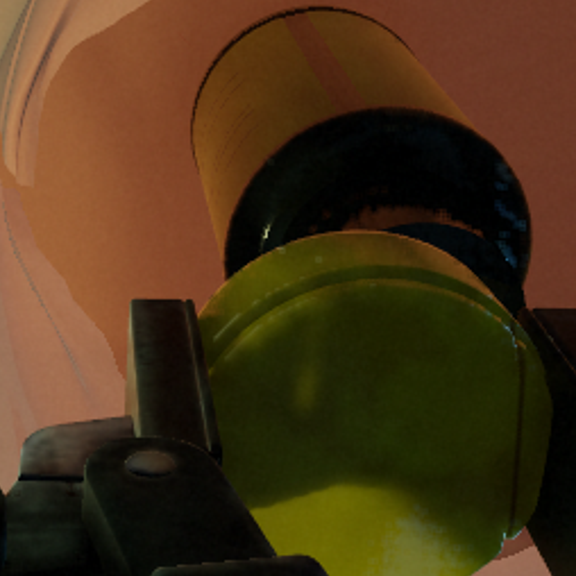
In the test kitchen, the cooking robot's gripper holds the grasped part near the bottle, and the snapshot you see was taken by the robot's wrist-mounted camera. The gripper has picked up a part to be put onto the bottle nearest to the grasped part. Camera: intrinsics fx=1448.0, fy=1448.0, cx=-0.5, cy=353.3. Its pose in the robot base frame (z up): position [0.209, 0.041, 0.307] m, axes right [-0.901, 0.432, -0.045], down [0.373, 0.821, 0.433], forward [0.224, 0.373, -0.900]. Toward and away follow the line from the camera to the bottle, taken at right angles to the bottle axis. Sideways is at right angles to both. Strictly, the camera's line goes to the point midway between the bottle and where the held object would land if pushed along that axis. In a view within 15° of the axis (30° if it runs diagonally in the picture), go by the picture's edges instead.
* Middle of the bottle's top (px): (413, 326)
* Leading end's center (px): (343, 390)
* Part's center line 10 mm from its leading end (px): (359, 430)
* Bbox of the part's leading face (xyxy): [173, 231, 516, 534]
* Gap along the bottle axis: 43.8 mm
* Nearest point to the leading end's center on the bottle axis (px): (490, 478)
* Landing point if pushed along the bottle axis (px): (291, 252)
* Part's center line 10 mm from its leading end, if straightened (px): (358, 431)
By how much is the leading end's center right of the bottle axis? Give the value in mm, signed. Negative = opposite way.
-11.4
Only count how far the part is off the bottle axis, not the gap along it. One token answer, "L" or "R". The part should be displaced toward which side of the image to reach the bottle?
R
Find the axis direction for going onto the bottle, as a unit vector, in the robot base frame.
[0.00, 0.00, -1.00]
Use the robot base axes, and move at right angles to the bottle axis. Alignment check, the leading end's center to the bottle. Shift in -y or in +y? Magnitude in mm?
18.3 mm +y
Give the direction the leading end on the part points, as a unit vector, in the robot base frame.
[0.02, 0.01, -1.00]
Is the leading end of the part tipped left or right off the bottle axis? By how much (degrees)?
1.0° left
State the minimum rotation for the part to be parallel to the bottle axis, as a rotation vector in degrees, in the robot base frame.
[-1, 1, 0]
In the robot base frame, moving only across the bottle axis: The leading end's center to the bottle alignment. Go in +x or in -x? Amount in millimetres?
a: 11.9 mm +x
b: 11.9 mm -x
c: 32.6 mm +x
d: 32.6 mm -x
b
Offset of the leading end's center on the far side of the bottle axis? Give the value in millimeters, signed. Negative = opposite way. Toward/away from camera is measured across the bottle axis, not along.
-18.7
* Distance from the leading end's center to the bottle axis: 21.9 mm
